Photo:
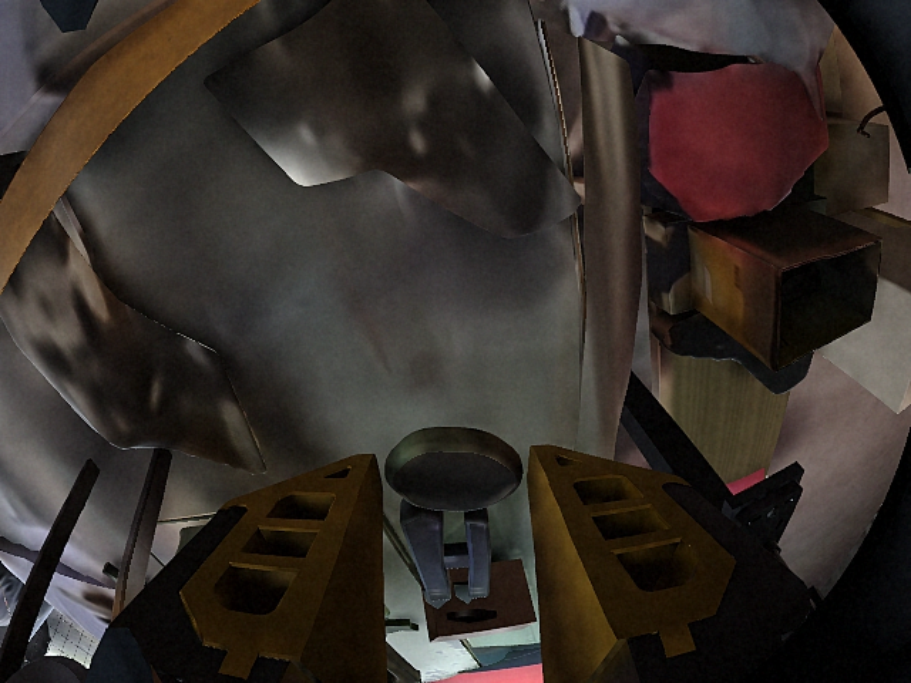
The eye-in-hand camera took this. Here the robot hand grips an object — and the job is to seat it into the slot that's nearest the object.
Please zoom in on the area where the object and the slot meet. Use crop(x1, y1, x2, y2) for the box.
crop(350, 433, 600, 683)
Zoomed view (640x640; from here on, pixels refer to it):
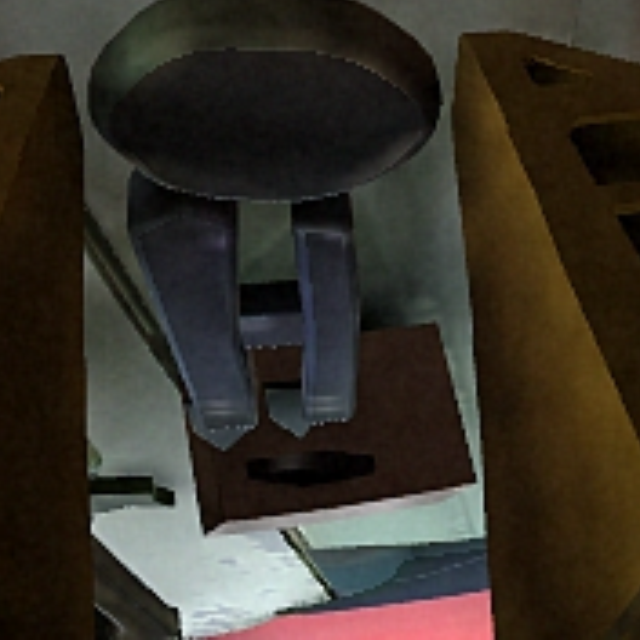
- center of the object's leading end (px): [262, 442]
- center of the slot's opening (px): [311, 468]
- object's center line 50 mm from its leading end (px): [247, 359]
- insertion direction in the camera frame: [-0.23, 0.73, 0.64]
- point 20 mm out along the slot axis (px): [339, 447]
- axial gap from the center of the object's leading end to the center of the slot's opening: 23.7 mm
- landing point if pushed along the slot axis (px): [235, 466]

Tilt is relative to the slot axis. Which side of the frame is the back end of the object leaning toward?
Left

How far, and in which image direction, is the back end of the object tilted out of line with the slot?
15° to the left

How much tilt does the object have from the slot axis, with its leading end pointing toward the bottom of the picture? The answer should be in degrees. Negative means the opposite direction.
+1
